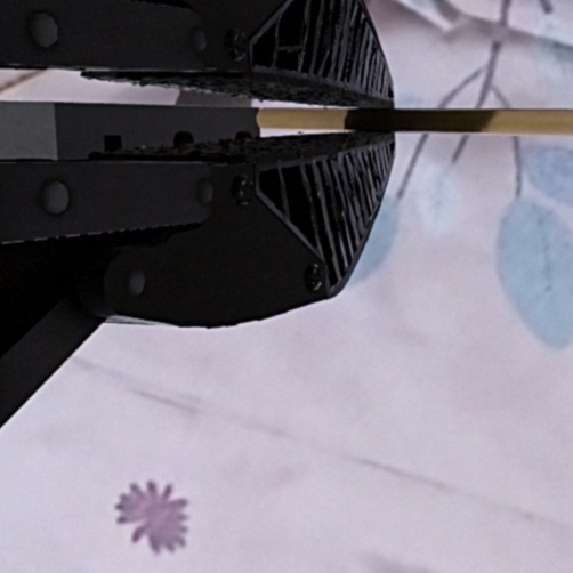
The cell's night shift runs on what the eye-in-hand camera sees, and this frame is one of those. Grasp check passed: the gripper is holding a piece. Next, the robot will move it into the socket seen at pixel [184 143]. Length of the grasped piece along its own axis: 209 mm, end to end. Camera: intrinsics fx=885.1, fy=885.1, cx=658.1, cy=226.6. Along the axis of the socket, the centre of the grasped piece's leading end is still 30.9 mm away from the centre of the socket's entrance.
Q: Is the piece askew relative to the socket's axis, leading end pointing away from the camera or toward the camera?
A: toward
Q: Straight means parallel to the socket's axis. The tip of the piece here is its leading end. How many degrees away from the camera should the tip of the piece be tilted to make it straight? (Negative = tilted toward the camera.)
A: 3°
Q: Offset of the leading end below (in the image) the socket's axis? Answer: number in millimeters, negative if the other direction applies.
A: -6.3
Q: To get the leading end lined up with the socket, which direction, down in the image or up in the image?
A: down
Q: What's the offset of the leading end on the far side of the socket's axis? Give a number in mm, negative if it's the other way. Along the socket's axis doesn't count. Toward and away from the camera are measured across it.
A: -6.5
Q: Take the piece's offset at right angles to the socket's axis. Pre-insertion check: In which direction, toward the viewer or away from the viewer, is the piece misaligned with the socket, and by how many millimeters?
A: Toward the viewer, 6.5 mm
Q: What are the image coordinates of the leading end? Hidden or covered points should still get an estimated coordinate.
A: [262, 118]
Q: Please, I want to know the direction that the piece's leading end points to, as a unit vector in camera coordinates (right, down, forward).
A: [-0.96, -0.04, 0.27]
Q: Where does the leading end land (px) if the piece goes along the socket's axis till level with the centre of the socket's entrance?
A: [160, 117]
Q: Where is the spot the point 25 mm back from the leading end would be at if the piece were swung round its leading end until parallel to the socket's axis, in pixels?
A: [351, 120]
